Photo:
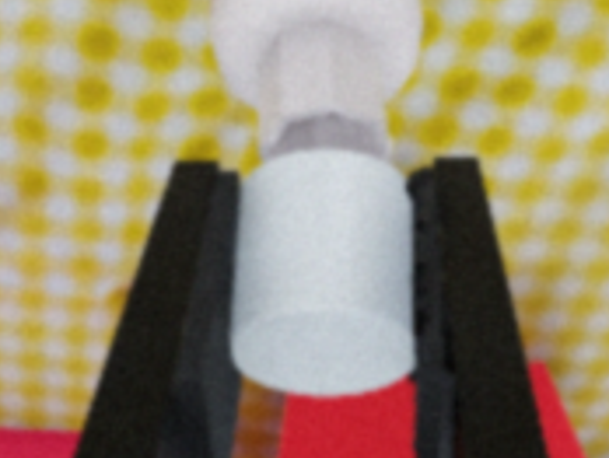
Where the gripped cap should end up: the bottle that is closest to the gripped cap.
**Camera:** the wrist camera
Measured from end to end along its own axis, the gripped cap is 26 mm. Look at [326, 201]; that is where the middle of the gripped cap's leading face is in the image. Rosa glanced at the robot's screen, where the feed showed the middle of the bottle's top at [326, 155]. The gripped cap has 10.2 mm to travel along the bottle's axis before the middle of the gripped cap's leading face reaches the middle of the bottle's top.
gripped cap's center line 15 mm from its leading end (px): [325, 288]
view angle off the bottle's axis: 42 deg
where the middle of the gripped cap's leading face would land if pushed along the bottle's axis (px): [324, 154]
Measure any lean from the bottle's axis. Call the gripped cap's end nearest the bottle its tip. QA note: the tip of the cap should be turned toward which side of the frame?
Left
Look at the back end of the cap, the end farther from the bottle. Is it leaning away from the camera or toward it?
Away
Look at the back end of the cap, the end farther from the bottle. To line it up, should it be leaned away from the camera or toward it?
Toward it
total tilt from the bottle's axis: 11 deg
